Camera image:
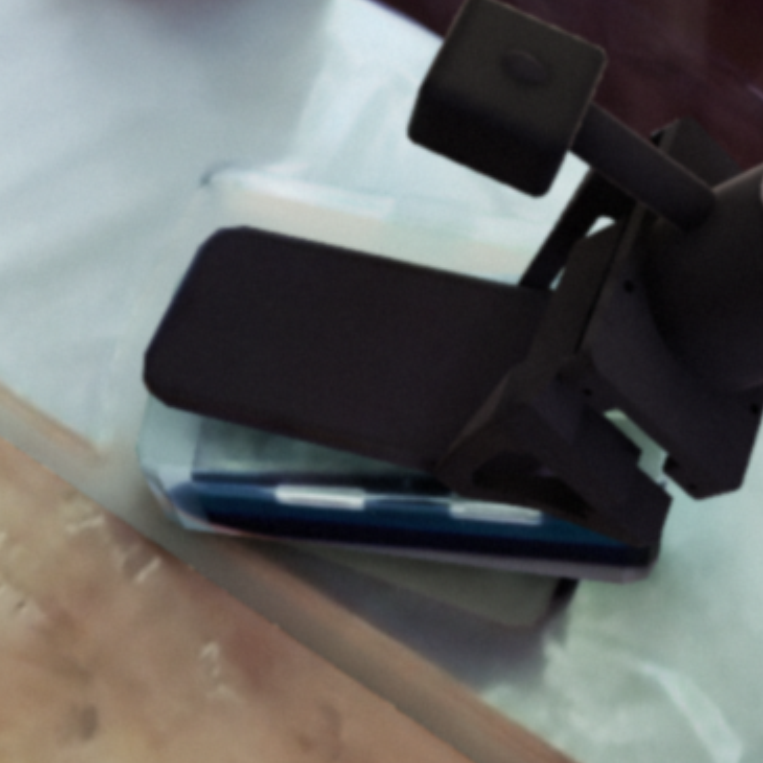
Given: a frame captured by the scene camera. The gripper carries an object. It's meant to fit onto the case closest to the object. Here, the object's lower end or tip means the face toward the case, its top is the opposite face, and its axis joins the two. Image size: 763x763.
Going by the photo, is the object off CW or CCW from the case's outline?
It's off 12.7° CW.
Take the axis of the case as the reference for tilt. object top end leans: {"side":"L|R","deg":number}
{"side":"L","deg":1.5}
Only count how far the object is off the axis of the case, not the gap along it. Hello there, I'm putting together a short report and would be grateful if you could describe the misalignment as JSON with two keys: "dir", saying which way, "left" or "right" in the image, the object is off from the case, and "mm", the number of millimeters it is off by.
{"dir": "left", "mm": 10}
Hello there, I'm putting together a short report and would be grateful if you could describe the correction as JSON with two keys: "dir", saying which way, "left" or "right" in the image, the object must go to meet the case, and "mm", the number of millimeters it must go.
{"dir": "right", "mm": 10}
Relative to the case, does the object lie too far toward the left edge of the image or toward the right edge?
It lies too far toward the left edge.
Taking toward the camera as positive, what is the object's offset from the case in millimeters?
7 mm
